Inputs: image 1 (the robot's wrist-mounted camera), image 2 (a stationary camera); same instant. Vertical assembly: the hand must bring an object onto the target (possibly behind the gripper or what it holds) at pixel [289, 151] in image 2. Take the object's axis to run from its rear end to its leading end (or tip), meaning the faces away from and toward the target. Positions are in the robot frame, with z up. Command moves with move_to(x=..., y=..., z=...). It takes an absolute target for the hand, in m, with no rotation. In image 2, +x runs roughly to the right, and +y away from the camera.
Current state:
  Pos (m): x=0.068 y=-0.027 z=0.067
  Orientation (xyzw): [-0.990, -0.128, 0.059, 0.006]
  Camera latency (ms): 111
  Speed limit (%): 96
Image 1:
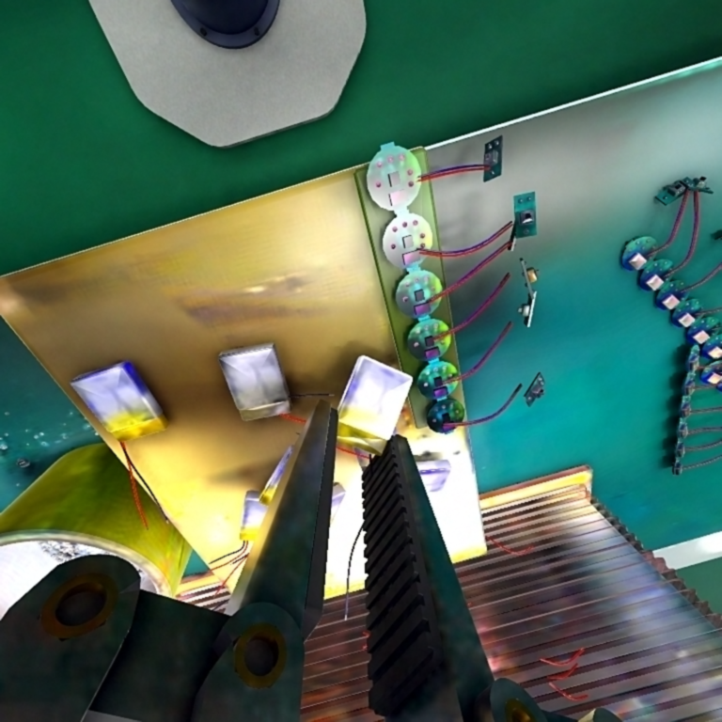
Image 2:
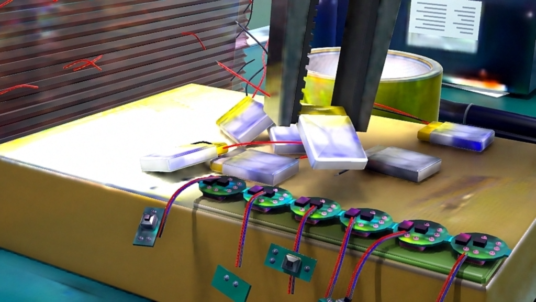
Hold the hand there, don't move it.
move_to(x=0.068, y=-0.027, z=0.067)
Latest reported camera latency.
111 ms
